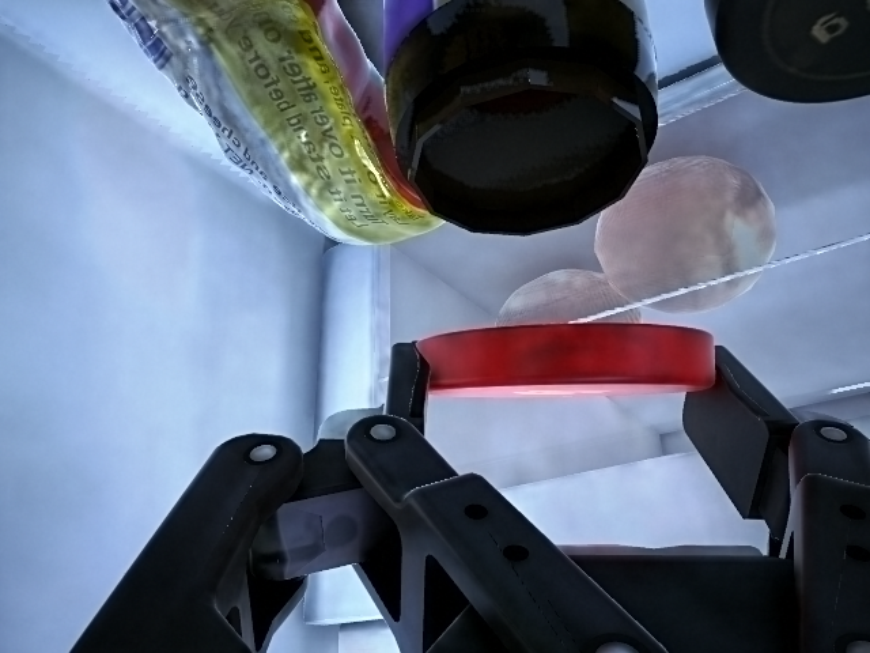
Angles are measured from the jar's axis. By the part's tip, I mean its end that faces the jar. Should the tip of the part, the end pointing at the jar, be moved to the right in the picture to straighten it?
No
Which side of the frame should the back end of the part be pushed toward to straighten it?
Right
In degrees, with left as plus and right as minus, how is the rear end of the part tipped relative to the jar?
+4°
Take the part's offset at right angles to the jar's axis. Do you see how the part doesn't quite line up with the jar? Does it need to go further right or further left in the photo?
It needs to go further left.
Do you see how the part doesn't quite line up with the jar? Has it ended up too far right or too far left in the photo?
It's ended up too far right.
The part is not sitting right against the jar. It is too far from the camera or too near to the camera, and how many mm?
Too far from the camera, by 5.1 mm.
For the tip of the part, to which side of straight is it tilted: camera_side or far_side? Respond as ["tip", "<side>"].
["tip", "camera_side"]
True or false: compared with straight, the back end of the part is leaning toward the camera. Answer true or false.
false
